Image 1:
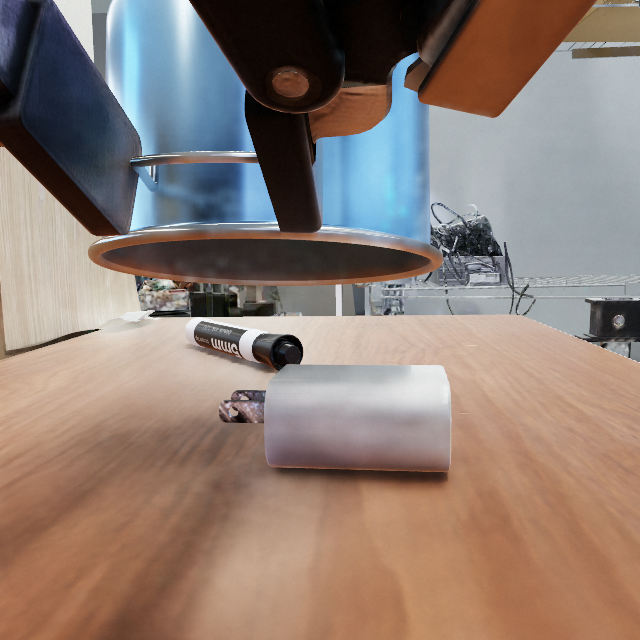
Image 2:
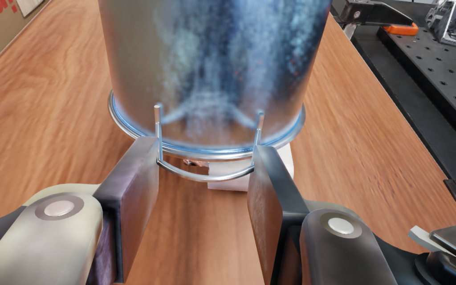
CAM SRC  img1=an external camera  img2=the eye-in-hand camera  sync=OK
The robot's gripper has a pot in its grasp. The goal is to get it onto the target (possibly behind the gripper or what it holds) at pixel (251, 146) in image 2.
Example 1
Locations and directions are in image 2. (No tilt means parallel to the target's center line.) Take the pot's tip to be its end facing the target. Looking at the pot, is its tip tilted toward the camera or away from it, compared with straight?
toward

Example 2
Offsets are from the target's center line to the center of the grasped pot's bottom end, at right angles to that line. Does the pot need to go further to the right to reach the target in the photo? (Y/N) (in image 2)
Y

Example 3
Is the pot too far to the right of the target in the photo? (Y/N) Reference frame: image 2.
N

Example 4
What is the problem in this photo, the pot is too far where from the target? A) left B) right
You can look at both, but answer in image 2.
A

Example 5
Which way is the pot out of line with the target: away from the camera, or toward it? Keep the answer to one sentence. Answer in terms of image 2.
It is out of line away from the camera.

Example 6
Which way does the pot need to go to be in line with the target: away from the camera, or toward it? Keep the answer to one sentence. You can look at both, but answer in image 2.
It needs to go toward the camera.

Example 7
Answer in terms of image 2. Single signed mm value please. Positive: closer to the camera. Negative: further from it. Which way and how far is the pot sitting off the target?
-1.6
